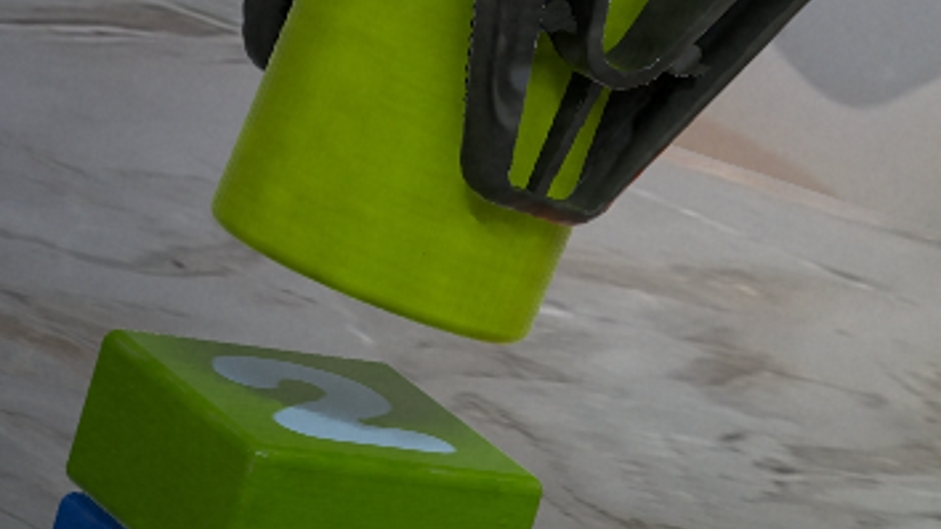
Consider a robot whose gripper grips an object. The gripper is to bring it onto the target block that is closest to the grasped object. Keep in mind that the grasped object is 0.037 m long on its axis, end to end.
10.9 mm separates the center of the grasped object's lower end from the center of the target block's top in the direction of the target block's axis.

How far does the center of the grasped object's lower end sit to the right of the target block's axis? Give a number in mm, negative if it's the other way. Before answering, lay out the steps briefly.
Leading end at [364, 280], target block at [325, 402]
Gap along the axis ≈ 10.9 mm
Pushed straight on, it lands at [328, 402]
Its miss has a component of 3.0 px right
Scale that way ≈ 12.07 px/mm
Offset = 3.0 / 12.07 = 0.2 mm
So: +0.2
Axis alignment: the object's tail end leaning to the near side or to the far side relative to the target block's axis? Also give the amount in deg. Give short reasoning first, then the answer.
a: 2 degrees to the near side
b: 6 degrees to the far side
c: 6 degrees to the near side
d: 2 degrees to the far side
If it were straight, the object would be seen about 76° from end-on
It's seen about 82° from end-on
Its tail end leans 82 - 76 = 6° to the far side, so its leading end points to the near side
So: b
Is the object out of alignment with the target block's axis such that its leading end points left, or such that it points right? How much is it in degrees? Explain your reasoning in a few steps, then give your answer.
Leading end at [364, 280]
20 mm back along its center line: [457, 58]
If it were straight, that would be at [432, 54]
The difference has a component of 24.9 px right
At about 12.17 px/mm, that's 24.9 / 12.17 = 2.0 mm
Its tail end leans asin(2.0 / 20) = 6° that way, so its leading end points left
So: 6 degrees left
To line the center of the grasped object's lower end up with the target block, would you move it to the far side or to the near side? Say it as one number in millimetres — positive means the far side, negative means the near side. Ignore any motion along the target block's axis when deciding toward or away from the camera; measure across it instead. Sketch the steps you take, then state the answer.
Leading end at [364, 280], target block at [325, 402]
Gap along the axis ≈ 10.9 mm
Pushed straight on, it lands at [328, 402]
Its miss has a component of 0.1 px to the far side
Scale that way ≈ 3.09 px/mm
Offset = 0.1 / 3.09 = 0.0 mm
So: 0.0
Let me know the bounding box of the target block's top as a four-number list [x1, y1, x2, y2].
[99, 322, 553, 482]
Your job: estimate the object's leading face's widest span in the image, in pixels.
343
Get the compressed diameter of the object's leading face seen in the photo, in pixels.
46
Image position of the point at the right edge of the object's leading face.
[524, 346]
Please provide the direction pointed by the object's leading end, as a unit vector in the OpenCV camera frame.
[-0.39, 0.92, 0.10]
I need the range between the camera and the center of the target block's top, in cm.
63.3 cm
